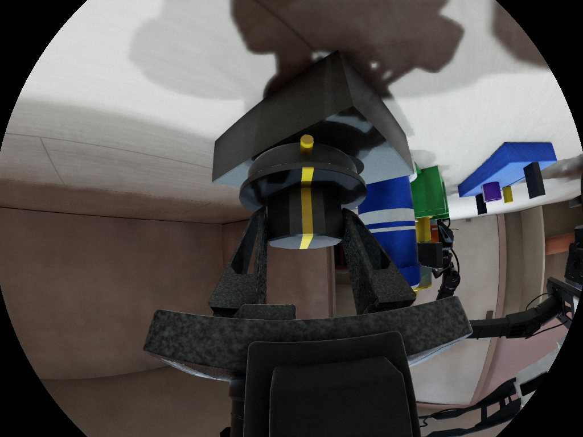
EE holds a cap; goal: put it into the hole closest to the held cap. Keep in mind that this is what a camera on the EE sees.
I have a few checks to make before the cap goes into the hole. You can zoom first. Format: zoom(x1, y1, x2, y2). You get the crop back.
zoom(160, 0, 460, 300)
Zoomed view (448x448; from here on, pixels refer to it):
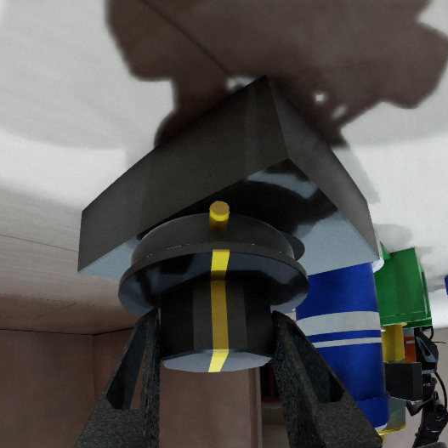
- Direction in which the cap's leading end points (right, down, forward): [-0.02, -0.95, 0.30]
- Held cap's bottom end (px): (212, 259)

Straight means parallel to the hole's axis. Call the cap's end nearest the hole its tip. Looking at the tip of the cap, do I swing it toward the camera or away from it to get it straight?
Toward
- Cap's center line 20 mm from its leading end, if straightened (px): (214, 303)

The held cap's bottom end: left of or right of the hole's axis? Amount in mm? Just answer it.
10 mm left

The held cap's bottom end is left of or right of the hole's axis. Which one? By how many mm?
10 mm left
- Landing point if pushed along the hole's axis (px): (210, 234)
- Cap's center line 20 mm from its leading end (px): (214, 301)

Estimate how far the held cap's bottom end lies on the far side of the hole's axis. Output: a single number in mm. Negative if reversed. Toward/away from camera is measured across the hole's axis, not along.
-35

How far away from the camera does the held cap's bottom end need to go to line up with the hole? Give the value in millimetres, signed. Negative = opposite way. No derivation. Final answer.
+35
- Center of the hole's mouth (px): (232, 258)
